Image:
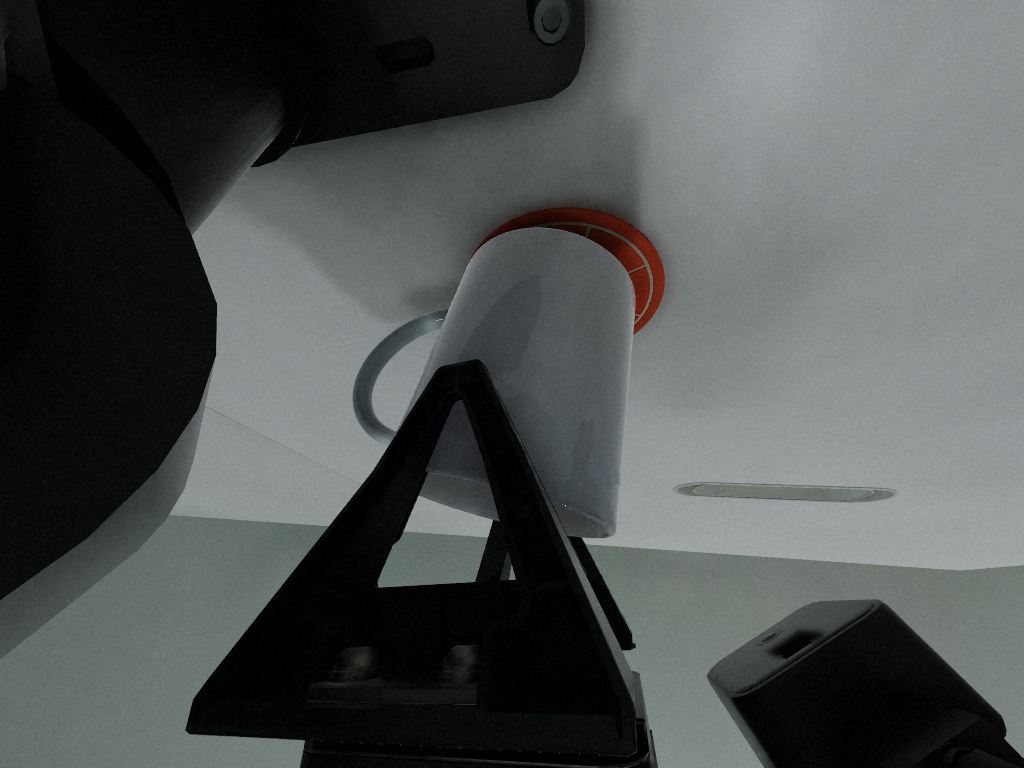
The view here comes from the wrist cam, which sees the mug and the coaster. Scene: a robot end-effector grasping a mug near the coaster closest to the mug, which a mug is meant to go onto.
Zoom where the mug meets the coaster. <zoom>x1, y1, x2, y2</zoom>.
<zoom>290, 50, 840, 600</zoom>
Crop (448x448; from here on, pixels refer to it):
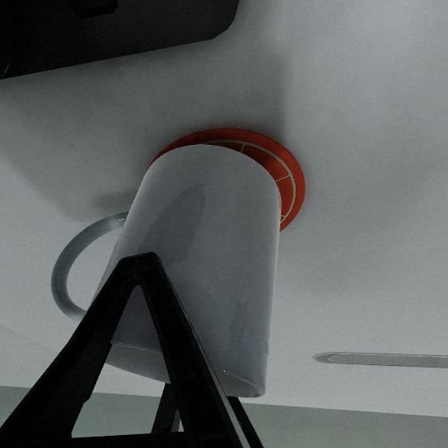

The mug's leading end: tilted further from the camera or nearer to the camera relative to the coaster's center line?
Nearer

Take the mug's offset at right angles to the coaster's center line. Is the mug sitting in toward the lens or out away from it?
in

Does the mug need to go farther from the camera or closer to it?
Farther from the camera, by 12.7 mm.

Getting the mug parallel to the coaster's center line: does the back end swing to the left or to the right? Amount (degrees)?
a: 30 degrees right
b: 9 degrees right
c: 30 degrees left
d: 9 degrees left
b

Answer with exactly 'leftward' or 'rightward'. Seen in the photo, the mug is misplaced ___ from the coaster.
leftward

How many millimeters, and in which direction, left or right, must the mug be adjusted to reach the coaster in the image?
6.1 mm, right
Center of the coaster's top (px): (220, 204)
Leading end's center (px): (209, 201)
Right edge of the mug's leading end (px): (279, 210)
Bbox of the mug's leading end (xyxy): [145, 142, 280, 241]
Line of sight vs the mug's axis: 49 degrees
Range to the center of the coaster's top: 18.7 cm
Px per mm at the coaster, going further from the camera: 1.1
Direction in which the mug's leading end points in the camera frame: [0.24, -0.86, 0.45]
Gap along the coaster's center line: 10.0 mm
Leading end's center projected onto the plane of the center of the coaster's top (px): (210, 189)
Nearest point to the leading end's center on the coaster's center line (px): (219, 216)
